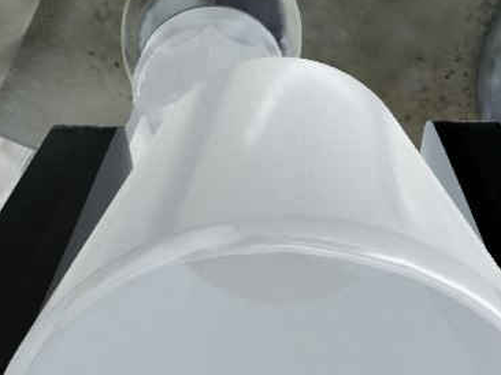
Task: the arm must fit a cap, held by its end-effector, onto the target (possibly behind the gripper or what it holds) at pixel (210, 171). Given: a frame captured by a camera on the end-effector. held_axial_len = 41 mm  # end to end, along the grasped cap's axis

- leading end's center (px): (279, 189)
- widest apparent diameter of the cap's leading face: 268 px
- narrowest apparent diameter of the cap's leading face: 252 px
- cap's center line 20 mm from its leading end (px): (280, 281)
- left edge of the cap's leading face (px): (146, 197)
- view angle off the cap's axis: 25°
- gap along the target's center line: 10 mm
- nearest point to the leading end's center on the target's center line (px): (209, 211)
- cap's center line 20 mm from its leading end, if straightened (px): (304, 312)
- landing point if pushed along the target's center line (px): (272, 151)
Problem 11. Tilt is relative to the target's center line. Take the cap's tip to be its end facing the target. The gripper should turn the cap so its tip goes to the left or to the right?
So the tip goes to the left.
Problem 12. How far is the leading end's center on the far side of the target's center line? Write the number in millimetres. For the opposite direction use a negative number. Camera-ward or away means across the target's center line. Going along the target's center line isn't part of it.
-2
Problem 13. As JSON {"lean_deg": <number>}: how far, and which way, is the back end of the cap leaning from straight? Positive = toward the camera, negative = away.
{"lean_deg": 10}
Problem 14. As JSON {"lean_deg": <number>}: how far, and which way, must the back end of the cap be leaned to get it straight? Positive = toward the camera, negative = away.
{"lean_deg": -10}
